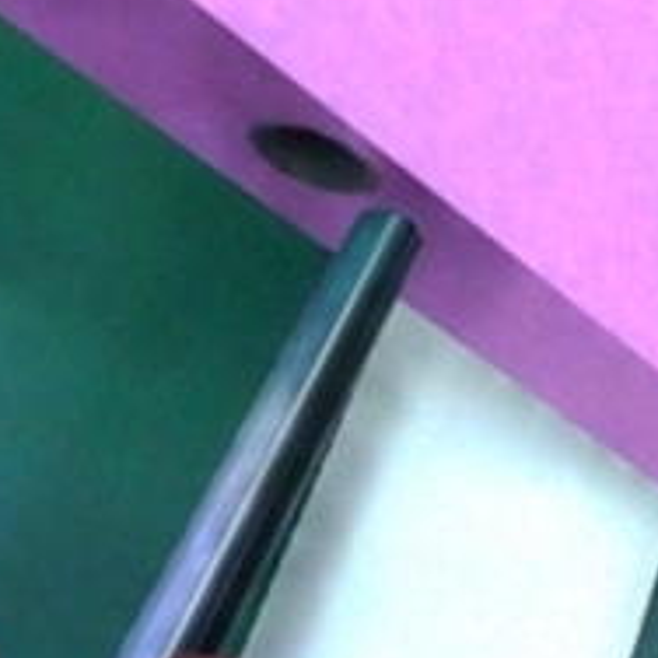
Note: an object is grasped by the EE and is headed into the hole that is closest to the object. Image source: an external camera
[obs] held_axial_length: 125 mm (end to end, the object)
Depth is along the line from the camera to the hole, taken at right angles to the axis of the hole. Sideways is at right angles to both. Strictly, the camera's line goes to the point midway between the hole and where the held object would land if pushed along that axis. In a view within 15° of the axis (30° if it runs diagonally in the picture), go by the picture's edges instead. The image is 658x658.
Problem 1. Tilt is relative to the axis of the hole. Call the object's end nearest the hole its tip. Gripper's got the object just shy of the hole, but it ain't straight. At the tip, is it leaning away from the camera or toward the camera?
Away
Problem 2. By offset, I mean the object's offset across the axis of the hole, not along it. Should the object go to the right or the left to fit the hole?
It should go to the left.
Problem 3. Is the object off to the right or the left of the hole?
It's off to the right.
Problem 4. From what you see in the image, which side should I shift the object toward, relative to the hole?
The left
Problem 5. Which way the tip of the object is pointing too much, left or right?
It points too much to the right.
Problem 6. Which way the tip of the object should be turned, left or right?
It should be turned to the left.
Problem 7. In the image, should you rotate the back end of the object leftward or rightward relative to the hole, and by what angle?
Rightward, 4.1°
